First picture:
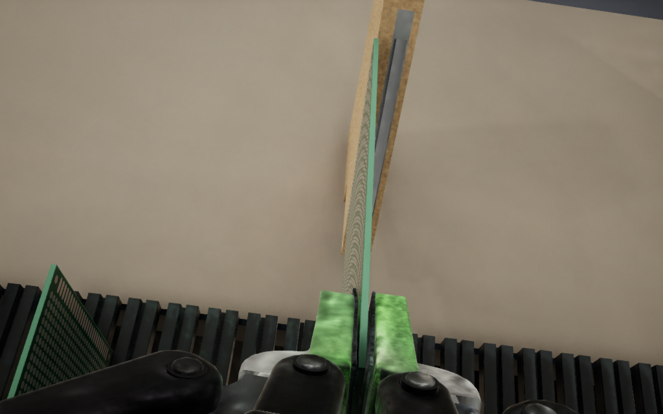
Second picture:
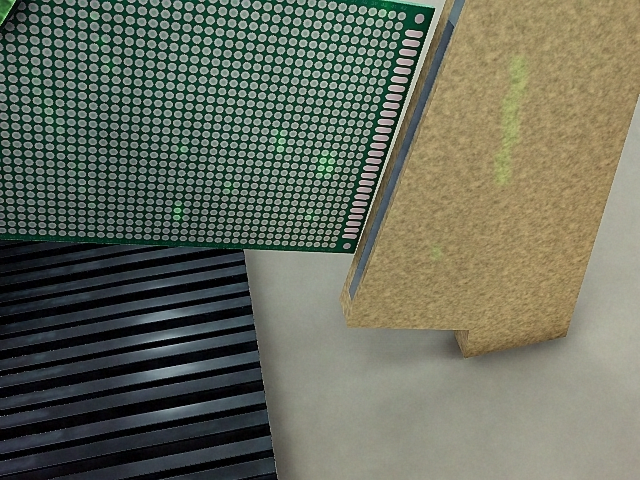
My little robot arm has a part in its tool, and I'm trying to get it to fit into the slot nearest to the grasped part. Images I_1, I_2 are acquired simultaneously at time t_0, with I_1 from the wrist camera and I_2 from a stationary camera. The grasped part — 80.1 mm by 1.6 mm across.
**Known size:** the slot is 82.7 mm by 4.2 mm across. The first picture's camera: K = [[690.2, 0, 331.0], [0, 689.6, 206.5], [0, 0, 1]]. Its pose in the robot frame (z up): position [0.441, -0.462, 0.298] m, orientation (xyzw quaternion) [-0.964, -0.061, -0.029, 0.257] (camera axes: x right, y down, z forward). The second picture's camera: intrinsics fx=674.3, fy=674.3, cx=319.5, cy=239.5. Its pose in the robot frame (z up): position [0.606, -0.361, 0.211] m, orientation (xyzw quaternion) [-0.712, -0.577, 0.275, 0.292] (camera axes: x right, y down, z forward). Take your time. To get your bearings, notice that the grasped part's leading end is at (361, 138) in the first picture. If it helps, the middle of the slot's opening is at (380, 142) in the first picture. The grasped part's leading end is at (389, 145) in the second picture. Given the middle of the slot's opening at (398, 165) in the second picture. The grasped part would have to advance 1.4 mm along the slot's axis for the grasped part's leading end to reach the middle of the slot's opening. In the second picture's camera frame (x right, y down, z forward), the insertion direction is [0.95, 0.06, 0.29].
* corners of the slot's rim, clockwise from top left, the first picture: (394, 38), (407, 40), (370, 225), (359, 223)
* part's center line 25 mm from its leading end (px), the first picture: (358, 185)
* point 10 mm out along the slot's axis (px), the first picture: (380, 160)
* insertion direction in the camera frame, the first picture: [0.07, -0.68, 0.73]
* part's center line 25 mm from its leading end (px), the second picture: (303, 137)
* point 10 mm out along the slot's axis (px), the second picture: (364, 162)
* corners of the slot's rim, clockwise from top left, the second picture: (448, 19), (454, 26), (360, 278), (357, 269)
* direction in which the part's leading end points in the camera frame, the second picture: [0.96, 0.04, 0.29]
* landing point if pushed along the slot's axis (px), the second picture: (393, 145)
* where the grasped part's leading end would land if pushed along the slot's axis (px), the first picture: (361, 136)
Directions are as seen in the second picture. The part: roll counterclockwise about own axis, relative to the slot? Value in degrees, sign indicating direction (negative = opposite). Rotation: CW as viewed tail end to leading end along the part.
1
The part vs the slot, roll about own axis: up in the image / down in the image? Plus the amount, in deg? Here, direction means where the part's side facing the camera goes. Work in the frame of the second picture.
1° up
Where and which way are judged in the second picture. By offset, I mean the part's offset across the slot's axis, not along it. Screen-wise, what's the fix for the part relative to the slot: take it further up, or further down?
Take it further down on the screen.
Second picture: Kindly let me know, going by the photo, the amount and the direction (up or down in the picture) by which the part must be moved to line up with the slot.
Down, 5.3 mm
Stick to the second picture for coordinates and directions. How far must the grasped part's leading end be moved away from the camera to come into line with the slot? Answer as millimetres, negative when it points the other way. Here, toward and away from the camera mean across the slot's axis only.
-5.1
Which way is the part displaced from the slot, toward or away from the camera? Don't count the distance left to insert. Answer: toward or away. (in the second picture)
away
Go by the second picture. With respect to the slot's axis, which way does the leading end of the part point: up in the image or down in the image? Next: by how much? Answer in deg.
1° up
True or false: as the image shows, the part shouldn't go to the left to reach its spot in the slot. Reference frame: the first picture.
True
